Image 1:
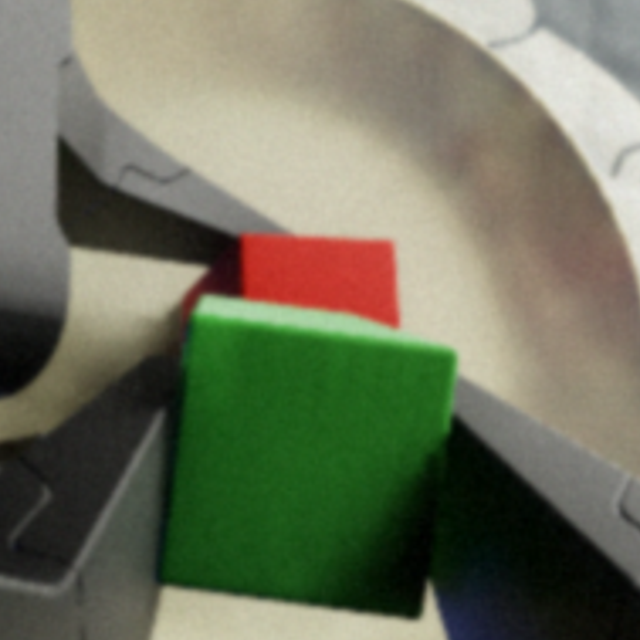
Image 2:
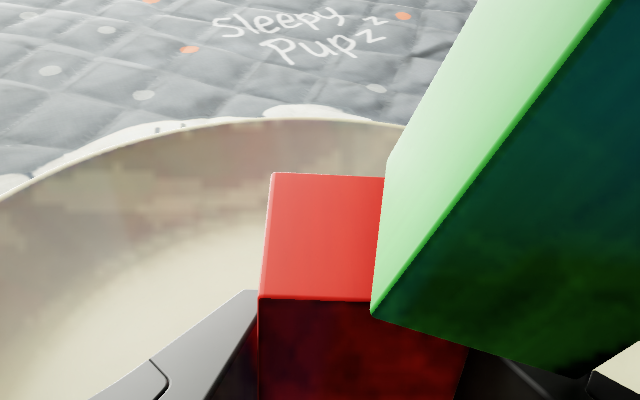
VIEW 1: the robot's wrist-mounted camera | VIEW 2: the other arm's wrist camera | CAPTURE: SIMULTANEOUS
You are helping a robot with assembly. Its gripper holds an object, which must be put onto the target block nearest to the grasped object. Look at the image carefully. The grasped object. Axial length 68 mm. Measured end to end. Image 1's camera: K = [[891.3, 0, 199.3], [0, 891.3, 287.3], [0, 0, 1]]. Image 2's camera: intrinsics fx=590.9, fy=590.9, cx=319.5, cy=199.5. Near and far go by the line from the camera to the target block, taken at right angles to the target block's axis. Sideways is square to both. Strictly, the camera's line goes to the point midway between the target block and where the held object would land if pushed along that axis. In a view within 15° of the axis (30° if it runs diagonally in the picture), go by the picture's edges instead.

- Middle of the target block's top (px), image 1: (323, 316)
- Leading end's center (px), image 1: (267, 383)
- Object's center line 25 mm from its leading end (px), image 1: (277, 404)
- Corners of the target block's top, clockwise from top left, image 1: (238, 231), (397, 237), (408, 402), (243, 402)
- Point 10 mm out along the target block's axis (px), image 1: (341, 306)
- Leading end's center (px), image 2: (472, 261)
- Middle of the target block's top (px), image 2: (364, 228)
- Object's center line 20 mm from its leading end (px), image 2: (558, 166)
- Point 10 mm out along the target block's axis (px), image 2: (372, 177)
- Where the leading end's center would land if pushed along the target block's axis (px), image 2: (463, 292)
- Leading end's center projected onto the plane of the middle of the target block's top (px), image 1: (258, 386)

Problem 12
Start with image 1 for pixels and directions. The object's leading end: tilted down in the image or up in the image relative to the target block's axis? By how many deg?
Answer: 7° up

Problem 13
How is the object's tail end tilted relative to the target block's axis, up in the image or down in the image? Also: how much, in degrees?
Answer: 7° down

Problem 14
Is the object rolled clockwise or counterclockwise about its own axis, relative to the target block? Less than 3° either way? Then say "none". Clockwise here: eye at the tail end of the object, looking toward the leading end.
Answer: Clockwise

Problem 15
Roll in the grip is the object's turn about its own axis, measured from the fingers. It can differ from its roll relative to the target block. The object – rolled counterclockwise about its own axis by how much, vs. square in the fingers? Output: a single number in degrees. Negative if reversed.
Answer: -6

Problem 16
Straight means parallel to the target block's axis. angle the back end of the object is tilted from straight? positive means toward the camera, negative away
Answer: +17°

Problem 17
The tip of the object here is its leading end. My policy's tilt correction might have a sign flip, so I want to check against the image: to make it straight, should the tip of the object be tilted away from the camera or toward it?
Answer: The tip should be tilted toward the camera.

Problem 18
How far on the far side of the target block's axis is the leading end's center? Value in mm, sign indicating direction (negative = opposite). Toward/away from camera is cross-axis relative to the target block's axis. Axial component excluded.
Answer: -17.7

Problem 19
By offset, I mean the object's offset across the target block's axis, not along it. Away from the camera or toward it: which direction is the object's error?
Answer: Toward the camera.
